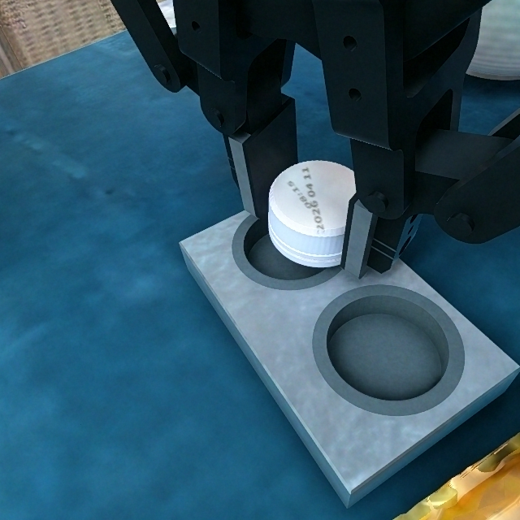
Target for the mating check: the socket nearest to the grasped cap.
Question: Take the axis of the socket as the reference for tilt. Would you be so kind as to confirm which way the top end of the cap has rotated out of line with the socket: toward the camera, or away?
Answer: Toward
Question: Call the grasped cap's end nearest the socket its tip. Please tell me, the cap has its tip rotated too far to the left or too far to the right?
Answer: Too far to the left.
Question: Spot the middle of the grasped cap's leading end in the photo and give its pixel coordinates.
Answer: (317, 228)
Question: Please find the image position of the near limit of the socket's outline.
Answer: (292, 280)
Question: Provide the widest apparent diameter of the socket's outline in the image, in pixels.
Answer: 98 px
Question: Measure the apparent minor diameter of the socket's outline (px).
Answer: 72 px
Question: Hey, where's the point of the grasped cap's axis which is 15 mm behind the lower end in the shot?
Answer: (321, 197)
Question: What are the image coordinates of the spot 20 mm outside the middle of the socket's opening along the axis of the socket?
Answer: (288, 198)
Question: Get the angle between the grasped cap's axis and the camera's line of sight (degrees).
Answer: 41 deg
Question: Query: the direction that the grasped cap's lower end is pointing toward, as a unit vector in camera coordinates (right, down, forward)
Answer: [0.01, 0.59, 0.81]
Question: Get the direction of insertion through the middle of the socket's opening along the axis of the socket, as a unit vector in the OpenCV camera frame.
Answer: [0.10, 0.64, 0.76]
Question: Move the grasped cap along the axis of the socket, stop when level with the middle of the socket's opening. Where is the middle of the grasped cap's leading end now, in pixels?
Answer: (317, 238)
